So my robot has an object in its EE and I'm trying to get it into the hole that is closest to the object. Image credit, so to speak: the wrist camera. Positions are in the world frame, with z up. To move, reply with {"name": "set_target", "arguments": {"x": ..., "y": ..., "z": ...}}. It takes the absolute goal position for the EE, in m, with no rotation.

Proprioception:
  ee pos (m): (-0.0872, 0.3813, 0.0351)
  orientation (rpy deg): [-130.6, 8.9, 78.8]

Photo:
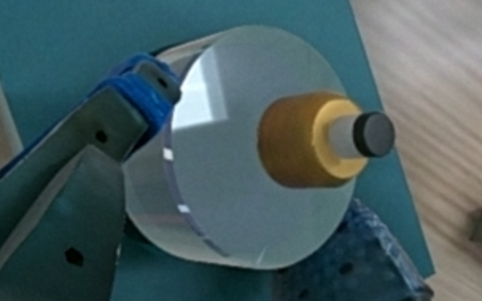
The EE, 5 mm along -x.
{"name": "set_target", "arguments": {"x": -0.0922, "y": 0.3813, "z": 0.0351}}
